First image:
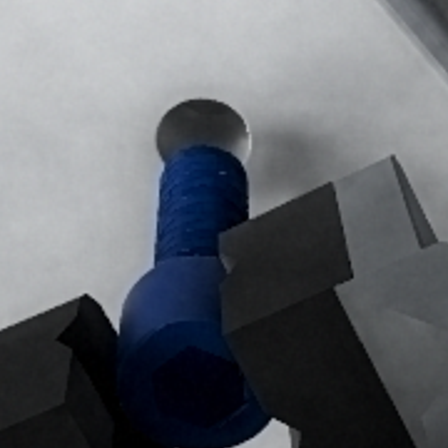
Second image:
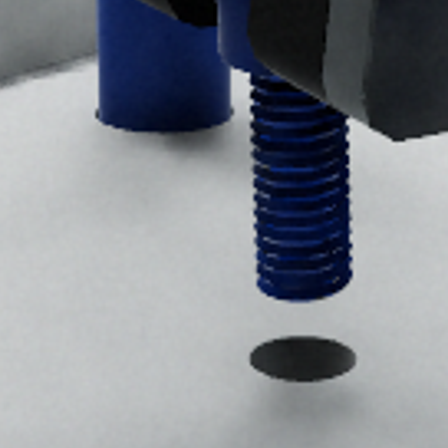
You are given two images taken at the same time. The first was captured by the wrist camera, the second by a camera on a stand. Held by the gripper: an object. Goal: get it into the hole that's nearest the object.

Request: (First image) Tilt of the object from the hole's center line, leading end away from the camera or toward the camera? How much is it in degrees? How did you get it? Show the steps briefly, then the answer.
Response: Leading end at (204, 179)
20 mm back along its center line: (200, 317)
If it were straight, that would be at (187, 308)
The difference has a component of 7.0 px away from the camera
At about 10.58 px/mm, that's 7.0 / 10.58 = 0.7 mm
Its back end leans asin(0.7 / 20) = 2° that way, so its leading end points toward the camera
So: Toward, 2°
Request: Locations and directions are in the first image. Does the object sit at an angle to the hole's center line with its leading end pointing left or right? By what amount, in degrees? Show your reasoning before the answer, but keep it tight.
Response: Leading end at (204, 179)
20 mm back along its center line: (200, 317)
If it were straight, that would be at (187, 308)
The difference has a component of 13.7 px right
At about 12.6 px/mm, that's 13.7 / 12.6 = 1.1 mm
Its back end leans asin(1.1 / 20) = 3° that way, so its leading end points left
So: Left, 3°
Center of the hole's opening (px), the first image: (203, 141)
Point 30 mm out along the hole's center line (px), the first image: (177, 331)
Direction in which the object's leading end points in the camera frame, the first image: [0.05, -0.38, 0.93]
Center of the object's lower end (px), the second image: (304, 283)
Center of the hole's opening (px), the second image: (303, 357)
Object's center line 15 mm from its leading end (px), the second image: (299, 115)
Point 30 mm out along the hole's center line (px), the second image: (304, 16)
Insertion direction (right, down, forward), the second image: [0.00, 0.97, 0.26]
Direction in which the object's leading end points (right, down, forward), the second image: [0.04, 0.95, 0.31]
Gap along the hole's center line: 7.0 mm
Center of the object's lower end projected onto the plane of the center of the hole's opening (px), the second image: (304, 360)
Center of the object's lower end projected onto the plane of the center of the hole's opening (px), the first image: (208, 142)
